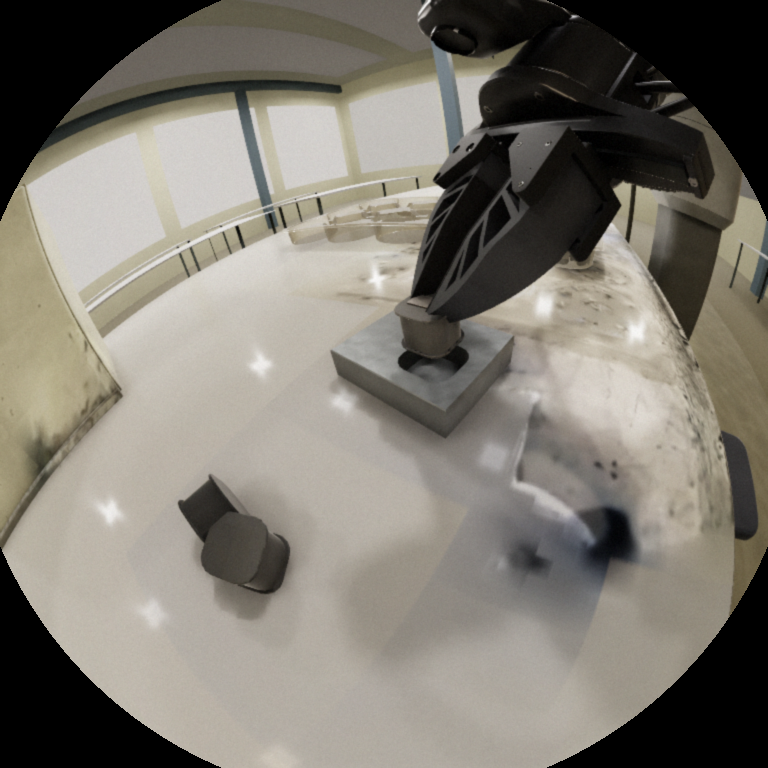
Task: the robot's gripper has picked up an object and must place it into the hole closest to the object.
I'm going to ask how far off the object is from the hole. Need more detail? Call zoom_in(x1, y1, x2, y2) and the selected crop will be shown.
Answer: zoom_in(350, 280, 480, 410)
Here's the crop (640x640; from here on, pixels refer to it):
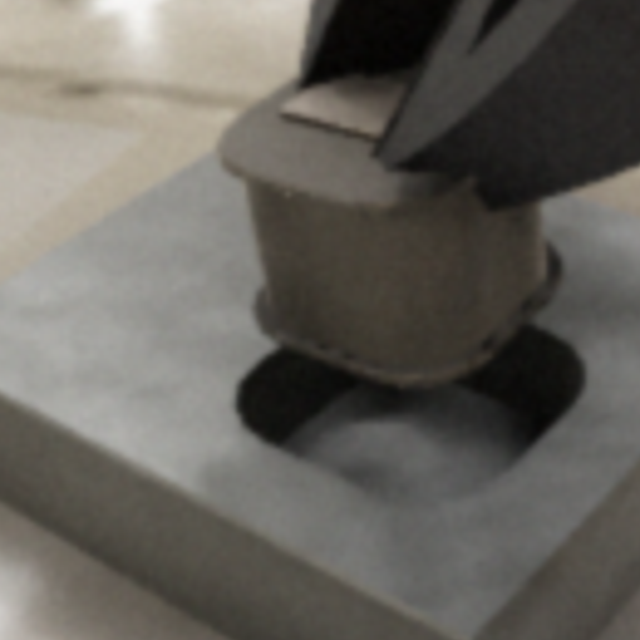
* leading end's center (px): (409, 291)
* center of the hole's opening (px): (411, 383)
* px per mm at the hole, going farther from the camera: 5.9
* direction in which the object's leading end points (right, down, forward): [0.22, 0.71, 0.67]
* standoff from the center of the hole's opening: 10 mm
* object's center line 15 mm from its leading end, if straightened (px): (401, 158)
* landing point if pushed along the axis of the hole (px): (413, 374)
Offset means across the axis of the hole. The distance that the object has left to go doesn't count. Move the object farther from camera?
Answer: No
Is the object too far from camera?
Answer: Yes
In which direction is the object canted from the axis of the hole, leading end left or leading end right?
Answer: right
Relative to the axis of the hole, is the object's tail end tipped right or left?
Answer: left
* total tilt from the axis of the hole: 4 degrees
